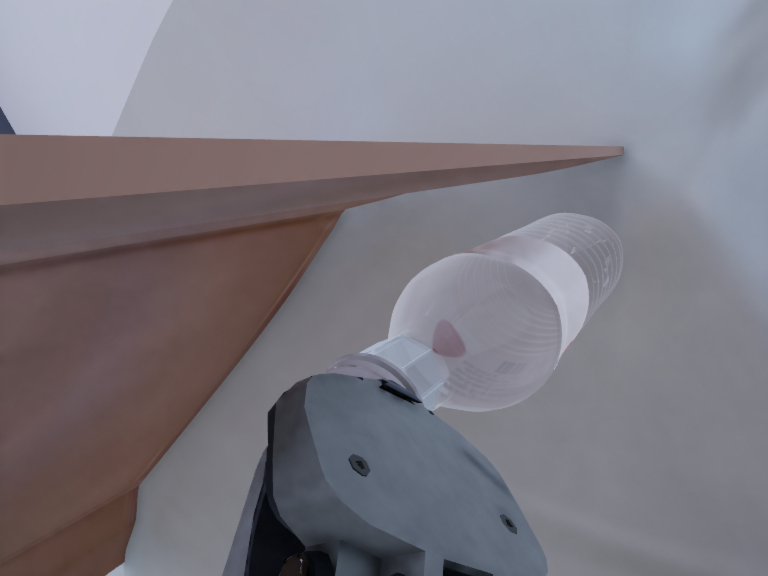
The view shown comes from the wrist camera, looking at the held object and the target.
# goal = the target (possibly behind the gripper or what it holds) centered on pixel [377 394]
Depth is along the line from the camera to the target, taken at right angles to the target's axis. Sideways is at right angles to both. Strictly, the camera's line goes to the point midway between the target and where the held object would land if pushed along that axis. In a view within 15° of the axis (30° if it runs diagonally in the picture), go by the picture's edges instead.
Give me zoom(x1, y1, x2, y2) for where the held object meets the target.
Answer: zoom(280, 310, 460, 490)
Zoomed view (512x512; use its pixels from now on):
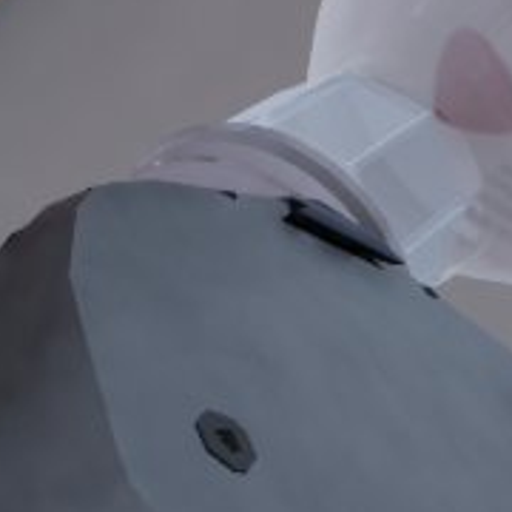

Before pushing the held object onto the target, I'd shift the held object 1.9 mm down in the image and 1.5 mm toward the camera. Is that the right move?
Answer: Not yet. That move goes the wrong way. Swing the held object's tail end 8 deg up in the image, pivoting on its leading end. Move the held object 1.9 mm up in the image and 1.5 mm toward the camera. Then push it straight on.

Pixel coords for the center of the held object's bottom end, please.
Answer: [261, 273]

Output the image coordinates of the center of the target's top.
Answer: [277, 239]

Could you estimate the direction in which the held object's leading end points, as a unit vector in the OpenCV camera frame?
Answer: [0.45, -0.30, 0.84]

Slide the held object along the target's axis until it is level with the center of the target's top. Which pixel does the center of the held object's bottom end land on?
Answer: [278, 261]
